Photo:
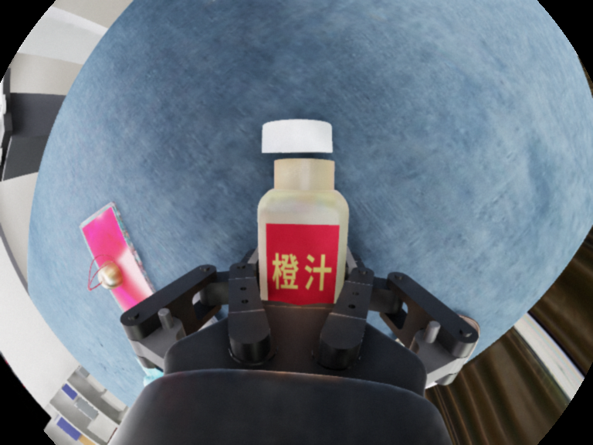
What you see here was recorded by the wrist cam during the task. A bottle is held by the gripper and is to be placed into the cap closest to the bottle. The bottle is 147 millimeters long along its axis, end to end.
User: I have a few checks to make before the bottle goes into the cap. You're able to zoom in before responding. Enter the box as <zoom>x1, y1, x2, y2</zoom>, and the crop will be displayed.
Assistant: <zoom>190, 120, 410, 340</zoom>
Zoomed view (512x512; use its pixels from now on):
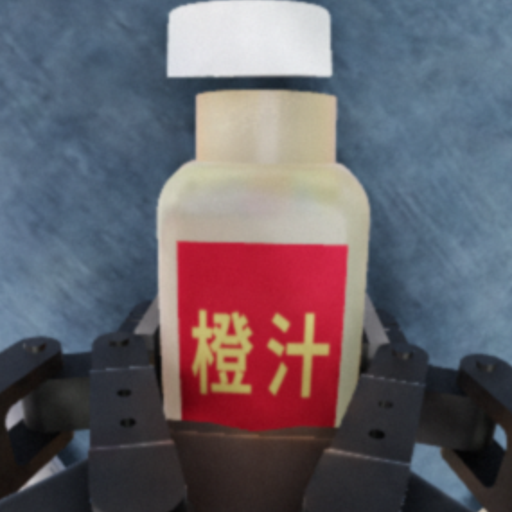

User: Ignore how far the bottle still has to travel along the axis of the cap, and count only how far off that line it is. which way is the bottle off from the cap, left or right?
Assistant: right

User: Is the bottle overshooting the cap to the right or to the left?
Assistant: right

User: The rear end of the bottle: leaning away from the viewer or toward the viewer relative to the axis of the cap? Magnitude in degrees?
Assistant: 7° toward

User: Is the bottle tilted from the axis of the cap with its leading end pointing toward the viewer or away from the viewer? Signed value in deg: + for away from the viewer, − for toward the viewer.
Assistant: 7

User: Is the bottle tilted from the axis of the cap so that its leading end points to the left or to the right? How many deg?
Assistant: 1° right
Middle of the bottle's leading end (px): (266, 96)
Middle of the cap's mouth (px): (249, 75)
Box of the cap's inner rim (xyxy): [176, 74, 322, 77]
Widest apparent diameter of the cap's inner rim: 146 px
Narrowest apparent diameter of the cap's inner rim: 2 px
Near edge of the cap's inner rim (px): (248, 74)
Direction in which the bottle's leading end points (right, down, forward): [0.01, -0.98, -0.18]
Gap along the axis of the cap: 5.4 mm
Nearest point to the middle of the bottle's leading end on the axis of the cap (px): (249, 97)
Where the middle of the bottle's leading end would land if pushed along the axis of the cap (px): (266, 75)
